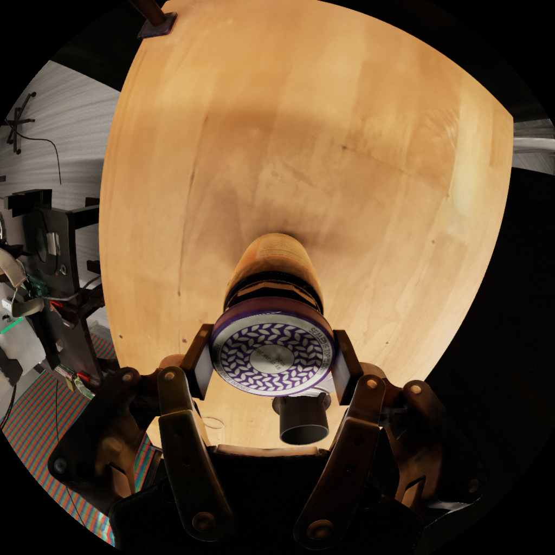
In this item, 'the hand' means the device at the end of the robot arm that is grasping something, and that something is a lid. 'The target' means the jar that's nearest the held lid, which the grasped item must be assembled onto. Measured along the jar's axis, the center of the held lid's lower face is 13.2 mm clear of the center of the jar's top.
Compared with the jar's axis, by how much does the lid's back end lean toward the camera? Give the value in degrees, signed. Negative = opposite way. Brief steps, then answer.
Leading end at (272, 348)
10 mm back along its center line: (271, 362)
If it were straight, that would be at (271, 361)
The difference has a component of 0.9 px away from the camera
At about 1.39 px/mm, that's 0.9 / 1.39 = 0.6 mm
Its back end leans asin(0.6 / 10) = 3° that way, so its leading end points toward the camera
Answer: -3
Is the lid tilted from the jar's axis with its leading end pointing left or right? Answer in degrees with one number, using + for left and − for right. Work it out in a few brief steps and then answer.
Leading end at (272, 348)
10 mm back along its center line: (271, 362)
If it were straight, that would be at (271, 361)
The difference has a component of 0.2 px right
At about 1.99 px/mm, that's 0.2 / 1.99 = 0.1 mm
Its back end leans asin(0.1 / 10) = 1° that way, so its leading end points left
Answer: 1
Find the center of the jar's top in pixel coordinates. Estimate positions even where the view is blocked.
(272, 333)
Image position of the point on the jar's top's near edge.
(274, 286)
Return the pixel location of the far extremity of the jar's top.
(270, 368)
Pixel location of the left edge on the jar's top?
(222, 329)
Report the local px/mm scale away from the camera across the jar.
1.4
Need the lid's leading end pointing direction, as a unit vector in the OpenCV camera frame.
[0.01, -0.43, 0.90]
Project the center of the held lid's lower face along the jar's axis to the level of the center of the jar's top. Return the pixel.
(273, 334)
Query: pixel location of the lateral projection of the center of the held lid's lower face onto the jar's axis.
(271, 347)
